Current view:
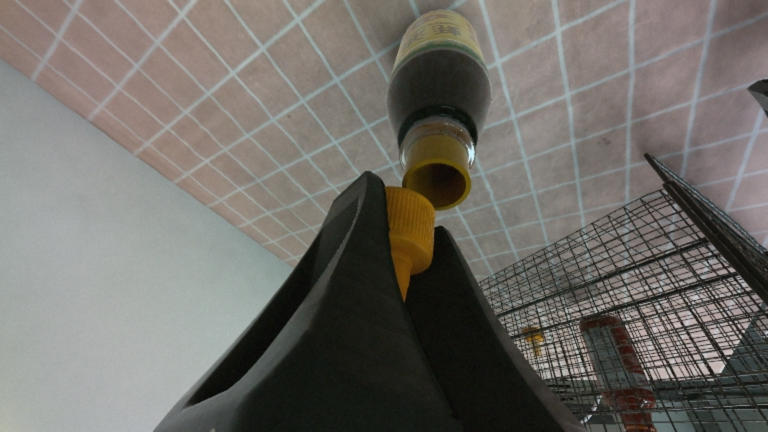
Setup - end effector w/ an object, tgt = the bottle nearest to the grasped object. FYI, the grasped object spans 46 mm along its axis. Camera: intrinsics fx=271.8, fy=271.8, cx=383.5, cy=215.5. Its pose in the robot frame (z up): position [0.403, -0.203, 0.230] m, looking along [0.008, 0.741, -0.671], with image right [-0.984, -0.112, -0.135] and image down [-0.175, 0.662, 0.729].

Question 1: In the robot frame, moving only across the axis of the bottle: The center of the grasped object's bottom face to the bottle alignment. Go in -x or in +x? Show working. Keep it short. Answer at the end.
Move right ≈ 14.6 mm, along [-0.99, -0.13, 0.00]
Move away from the camera ≈ -9.3 mm, along [-0.13, 0.99, 0.00]
x: 14.6 × -0.99 + -9.3 × -0.13 = -13.2 mm
Answer: -x
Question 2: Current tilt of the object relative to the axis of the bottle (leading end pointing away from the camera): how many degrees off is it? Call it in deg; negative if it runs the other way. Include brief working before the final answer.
If it were straight, the object would be seen about 47° from end-on
It's seen about 52° from end-on
Its tail end leans 52 - 47 = 5° away from the camera, so its leading end points towards the camera
Answer: -5
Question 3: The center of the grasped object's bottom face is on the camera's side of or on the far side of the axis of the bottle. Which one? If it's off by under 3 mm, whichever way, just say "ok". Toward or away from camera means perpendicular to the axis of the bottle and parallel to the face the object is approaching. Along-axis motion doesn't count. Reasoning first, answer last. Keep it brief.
Leading end at (394, 213), bottle at (435, 187)
Gap along the axis ≈ 6.5 mm
Pushed straight on, it lands at (396, 201)
Its miss has a component of 17.8 px away from the camera
Scale that way ≈ 1.91 px/mm
Offset = 17.8 / 1.91 = 9.3 mm
Answer: far side
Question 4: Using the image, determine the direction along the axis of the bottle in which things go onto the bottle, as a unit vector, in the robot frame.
[0.00, 0.00, -1.00]
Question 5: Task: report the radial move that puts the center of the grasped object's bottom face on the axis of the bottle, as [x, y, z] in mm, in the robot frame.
[-13.3, -11.2, 0.0]
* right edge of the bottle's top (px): (470, 189)
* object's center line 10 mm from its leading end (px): (391, 235)
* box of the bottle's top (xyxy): [401, 158, 471, 210]
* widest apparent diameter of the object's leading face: 81 px
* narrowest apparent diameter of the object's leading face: 50 px
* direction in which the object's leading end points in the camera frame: [0.13, -0.79, 0.60]
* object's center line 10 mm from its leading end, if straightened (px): (391, 233)
